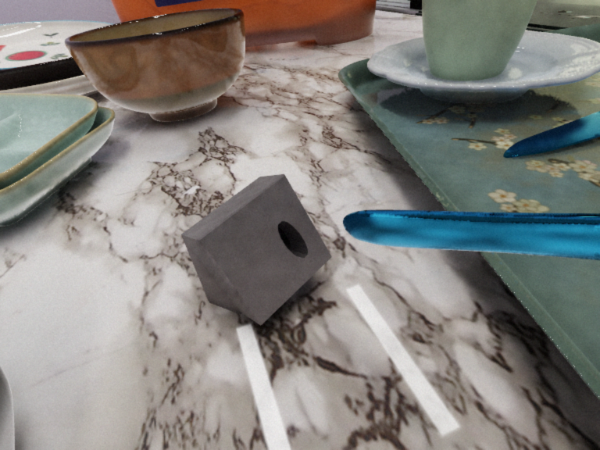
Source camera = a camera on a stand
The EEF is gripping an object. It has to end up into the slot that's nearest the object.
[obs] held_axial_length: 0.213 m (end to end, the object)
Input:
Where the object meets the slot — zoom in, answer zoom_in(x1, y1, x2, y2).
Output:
zoom_in(240, 80, 500, 340)
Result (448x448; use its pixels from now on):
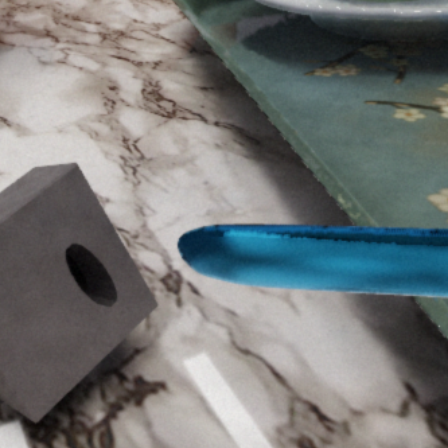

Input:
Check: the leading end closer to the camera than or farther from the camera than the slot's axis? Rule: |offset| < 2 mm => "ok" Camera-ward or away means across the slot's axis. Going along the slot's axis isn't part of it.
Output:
farther

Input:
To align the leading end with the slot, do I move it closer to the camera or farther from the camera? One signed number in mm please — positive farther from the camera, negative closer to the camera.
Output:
-7.7

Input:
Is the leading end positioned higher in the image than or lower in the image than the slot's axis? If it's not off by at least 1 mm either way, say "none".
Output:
higher

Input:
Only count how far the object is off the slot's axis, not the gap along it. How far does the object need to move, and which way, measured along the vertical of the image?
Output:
6.3 mm toward the bottom

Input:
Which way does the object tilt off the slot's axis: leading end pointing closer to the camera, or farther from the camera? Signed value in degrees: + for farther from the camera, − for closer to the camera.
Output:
-0.5
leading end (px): (183, 253)
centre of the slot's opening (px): (91, 276)
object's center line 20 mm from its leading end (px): (278, 263)
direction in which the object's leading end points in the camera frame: [-0.55, -0.06, 0.83]
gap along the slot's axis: 15.0 mm
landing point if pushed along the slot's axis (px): (131, 247)
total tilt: 0.7°
